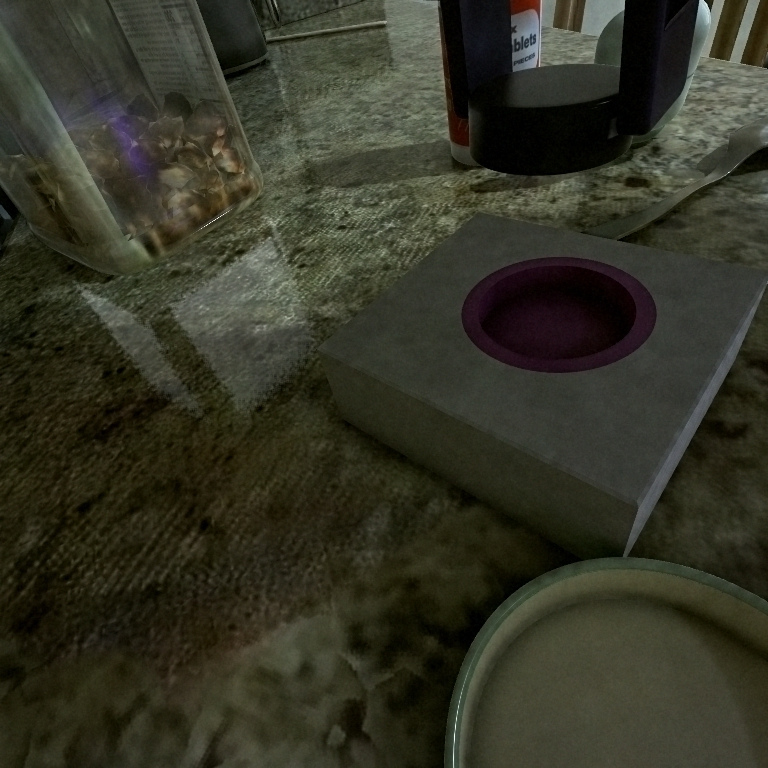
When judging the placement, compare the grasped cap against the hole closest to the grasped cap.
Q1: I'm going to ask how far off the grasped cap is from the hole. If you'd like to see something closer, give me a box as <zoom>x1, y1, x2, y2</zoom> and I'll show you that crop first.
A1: <zoom>348, 20, 768, 440</zoom>
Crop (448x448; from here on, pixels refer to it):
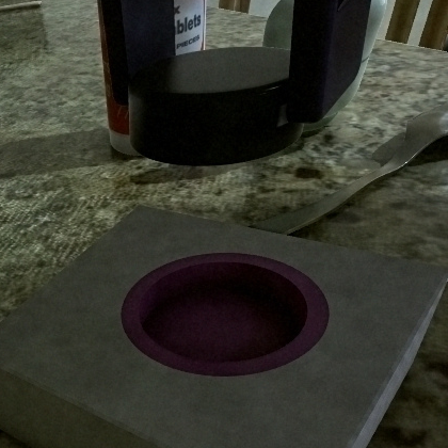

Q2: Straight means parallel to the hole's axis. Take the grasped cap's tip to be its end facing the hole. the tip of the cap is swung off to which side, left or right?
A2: left

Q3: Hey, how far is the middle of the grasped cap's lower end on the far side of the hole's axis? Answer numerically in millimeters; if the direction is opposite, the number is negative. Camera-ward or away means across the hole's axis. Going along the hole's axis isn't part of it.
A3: 23.1

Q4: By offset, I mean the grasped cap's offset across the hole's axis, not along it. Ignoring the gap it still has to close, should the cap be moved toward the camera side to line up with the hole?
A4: Yes

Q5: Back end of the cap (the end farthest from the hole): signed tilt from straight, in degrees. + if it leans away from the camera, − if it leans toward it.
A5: 3°
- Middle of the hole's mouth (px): [219, 307]
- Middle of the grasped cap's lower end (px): [212, 134]
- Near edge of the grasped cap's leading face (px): [210, 167]
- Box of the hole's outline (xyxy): [139, 262, 307, 362]
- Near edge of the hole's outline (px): [217, 362]
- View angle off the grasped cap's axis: 71°
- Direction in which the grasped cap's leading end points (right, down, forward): [0.14, 0.72, 0.68]
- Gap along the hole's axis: 34.9 mm
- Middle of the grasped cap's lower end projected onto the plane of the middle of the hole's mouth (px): [207, 257]
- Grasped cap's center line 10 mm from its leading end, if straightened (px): [214, 90]
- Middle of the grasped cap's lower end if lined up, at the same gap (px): [228, 177]
